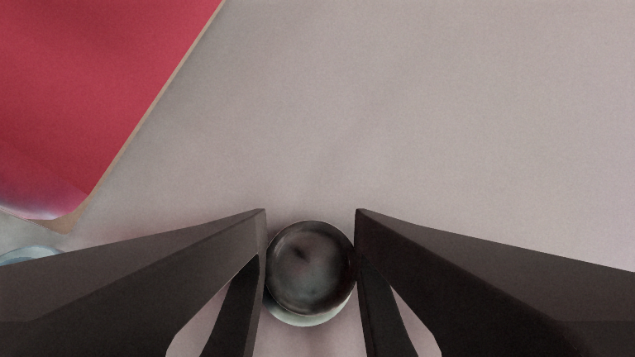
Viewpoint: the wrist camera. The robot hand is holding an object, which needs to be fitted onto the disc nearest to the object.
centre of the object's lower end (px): (310, 266)
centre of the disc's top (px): (304, 271)
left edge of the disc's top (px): (255, 271)
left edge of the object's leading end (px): (264, 266)
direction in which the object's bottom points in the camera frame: [0.00, 0.47, 0.88]
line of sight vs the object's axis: 13 degrees
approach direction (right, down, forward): [-0.01, 0.43, 0.90]

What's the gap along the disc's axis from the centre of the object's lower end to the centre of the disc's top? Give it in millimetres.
Can't tell exactly from nearly end-on: about 0 to 6 mm. A side view would settle it.
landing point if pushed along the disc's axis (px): (310, 268)
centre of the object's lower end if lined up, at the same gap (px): (304, 269)

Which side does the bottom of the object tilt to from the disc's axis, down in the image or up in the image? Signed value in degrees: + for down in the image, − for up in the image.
2

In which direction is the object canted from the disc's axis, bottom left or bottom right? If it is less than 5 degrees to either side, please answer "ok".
ok

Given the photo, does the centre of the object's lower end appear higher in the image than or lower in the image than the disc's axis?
higher
